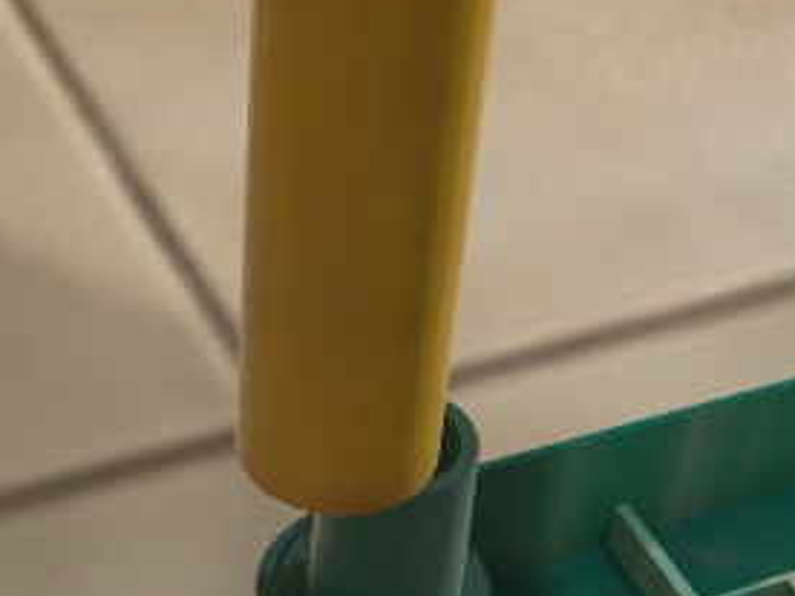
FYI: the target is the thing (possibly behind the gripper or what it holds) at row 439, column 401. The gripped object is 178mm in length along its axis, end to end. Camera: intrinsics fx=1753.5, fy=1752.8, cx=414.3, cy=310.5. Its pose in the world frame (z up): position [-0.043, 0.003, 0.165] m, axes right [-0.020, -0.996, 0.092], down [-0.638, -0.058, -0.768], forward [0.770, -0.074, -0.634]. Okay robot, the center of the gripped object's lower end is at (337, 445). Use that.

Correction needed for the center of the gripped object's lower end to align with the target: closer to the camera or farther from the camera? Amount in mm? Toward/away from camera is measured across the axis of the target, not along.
farther, 4 mm
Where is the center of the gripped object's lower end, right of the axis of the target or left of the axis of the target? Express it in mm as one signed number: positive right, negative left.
-6
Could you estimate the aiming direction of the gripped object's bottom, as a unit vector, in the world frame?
[-0.03, 0.00, -1.00]
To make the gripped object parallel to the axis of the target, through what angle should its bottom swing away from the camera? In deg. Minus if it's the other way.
2
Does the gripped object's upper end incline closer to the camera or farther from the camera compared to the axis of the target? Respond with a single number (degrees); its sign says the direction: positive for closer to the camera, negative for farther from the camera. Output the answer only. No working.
-2
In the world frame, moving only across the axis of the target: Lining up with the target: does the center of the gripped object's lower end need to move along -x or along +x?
+x
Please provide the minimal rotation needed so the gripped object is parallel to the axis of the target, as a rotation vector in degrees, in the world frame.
[0, -2, 0]
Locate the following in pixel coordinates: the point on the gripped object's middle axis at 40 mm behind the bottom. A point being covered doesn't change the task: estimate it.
(367, 85)
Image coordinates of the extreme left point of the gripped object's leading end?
(236, 434)
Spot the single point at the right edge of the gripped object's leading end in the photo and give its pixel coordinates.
(438, 455)
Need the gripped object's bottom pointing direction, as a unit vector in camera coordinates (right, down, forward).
[-0.09, 0.79, 0.61]
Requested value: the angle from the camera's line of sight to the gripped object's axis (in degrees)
48°
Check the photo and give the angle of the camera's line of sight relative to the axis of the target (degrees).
46°
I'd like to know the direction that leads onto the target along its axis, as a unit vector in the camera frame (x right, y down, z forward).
[-0.09, 0.77, 0.63]
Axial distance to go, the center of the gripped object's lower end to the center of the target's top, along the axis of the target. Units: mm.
2 mm
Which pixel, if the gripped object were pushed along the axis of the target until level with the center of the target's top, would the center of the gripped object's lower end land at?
(335, 463)
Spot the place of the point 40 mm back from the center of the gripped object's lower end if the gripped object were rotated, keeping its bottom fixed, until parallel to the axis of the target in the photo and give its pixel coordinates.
(368, 94)
